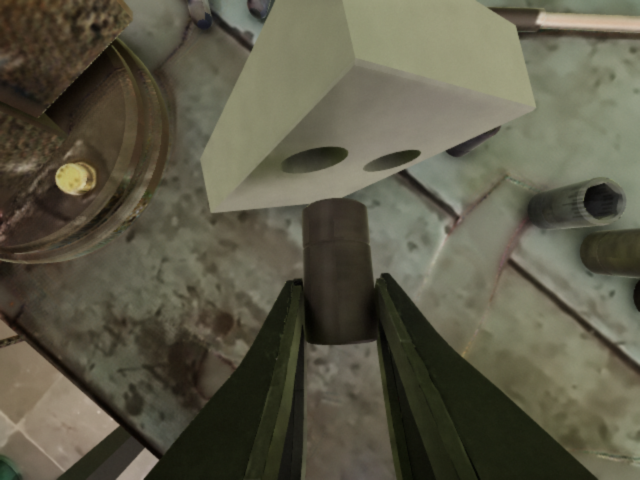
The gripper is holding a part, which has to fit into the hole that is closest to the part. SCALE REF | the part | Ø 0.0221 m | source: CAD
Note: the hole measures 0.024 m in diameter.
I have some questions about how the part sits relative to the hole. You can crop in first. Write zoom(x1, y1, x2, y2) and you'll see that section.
zoom(210, 70, 560, 420)
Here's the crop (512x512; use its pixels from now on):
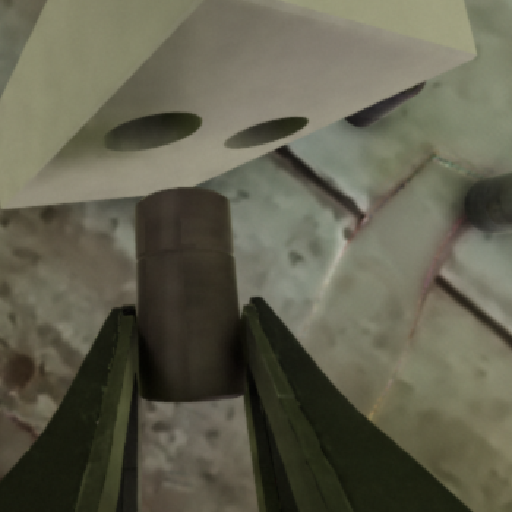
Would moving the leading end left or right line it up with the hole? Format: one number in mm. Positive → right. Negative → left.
-3
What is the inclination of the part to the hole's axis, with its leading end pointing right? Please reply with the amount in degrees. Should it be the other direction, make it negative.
8.5
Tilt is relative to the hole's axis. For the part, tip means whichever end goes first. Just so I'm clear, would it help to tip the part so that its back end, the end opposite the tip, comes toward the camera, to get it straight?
No
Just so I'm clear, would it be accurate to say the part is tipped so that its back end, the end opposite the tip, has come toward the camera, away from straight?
Yes
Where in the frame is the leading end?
(181, 204)
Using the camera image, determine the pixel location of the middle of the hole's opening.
(152, 133)
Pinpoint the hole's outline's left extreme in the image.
(102, 145)
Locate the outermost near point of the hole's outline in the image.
(147, 115)
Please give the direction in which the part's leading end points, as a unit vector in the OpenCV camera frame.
[-0.04, -0.97, 0.25]
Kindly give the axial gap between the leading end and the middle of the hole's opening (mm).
18
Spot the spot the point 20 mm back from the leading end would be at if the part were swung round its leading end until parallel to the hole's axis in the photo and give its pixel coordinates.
(199, 288)
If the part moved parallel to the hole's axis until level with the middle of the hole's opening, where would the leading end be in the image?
(165, 130)
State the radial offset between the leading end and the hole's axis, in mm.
3
